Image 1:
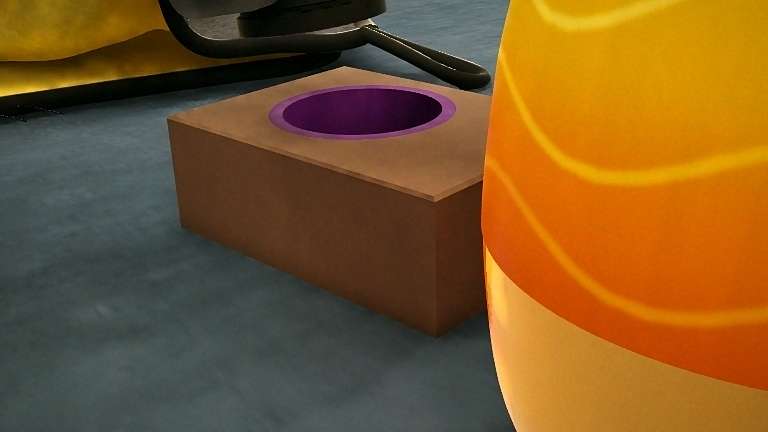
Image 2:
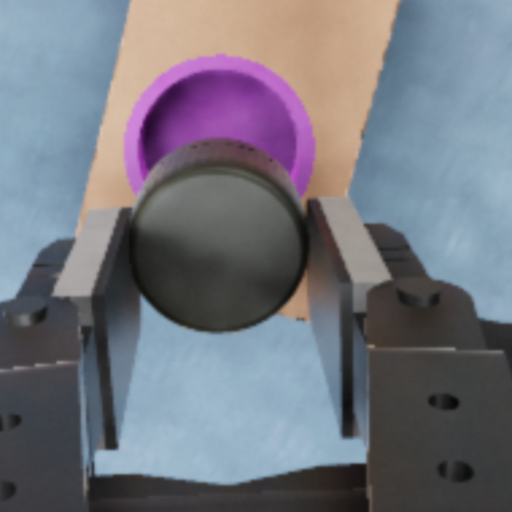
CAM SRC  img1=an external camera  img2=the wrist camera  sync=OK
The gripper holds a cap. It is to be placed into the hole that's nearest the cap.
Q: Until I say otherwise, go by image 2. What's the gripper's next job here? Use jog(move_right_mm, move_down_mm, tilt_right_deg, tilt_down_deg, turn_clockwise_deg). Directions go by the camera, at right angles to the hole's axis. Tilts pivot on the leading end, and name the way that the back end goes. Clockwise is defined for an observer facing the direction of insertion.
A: jog(0.0, -10.1, 0, -8, 0)
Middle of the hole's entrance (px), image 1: [362, 109]
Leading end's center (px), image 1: [313, 23]
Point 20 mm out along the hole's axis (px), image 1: [357, 6]
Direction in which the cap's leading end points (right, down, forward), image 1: [0.16, 0.93, 0.32]
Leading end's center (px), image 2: [218, 218]
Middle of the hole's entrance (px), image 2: [219, 151]
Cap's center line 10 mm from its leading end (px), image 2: [217, 237]
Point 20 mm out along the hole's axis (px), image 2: [218, 163]
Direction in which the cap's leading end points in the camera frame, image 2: [0.02, -0.25, 0.97]
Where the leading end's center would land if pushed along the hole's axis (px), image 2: [219, 203]
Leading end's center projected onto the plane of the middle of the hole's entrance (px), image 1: [318, 104]
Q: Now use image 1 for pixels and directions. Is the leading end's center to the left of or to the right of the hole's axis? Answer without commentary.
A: Left
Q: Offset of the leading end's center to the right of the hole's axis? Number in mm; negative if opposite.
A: -8.5
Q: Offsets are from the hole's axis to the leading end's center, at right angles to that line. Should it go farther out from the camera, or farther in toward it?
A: Farther in toward the camera, 5.4 mm.
